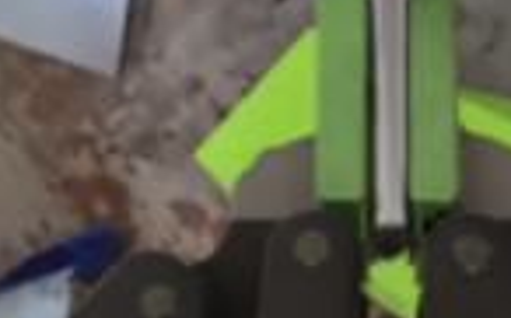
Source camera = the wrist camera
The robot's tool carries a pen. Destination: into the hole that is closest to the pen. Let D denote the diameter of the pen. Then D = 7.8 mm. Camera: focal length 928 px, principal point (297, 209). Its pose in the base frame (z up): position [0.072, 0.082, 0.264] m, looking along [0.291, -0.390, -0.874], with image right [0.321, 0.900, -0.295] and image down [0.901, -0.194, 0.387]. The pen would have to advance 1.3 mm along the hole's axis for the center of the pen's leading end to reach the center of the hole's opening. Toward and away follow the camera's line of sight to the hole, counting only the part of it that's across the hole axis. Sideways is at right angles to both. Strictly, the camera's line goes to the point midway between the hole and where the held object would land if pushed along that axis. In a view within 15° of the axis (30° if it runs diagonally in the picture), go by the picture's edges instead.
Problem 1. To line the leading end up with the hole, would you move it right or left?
Left

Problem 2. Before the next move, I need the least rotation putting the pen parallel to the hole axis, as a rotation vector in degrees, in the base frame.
[11, -10, 16]

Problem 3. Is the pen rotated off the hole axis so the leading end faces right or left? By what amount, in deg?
Left, 12 degrees

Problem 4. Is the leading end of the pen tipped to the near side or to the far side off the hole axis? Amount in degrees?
Far side, 19 degrees

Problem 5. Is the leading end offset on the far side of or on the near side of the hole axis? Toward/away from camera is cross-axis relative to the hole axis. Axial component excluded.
Far side

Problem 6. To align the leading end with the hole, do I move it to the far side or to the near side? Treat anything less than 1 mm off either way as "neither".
Near side

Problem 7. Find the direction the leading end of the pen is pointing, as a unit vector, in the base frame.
[0.66, -0.34, -0.67]

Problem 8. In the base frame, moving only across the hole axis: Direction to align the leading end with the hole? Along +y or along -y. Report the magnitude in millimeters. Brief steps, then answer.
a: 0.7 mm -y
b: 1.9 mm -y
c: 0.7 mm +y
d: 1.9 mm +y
Move right ≈ -4.7 mm, along [-0.28, 0.87, -0.40]
Move to the far side ≈ -4.5 mm, along [-0.50, -0.48, -0.72]
y: -4.7 × 0.87 + -4.5 × -0.48 = -1.9 mm
So: b
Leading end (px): (395, 212)
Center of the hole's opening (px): (389, 240)
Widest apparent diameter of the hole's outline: 40 px
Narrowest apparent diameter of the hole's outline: 31 px
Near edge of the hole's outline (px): (398, 254)
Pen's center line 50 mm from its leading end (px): (392, 96)
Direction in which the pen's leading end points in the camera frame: [0.11, 0.40, 0.91]
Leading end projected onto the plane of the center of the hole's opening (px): (397, 215)
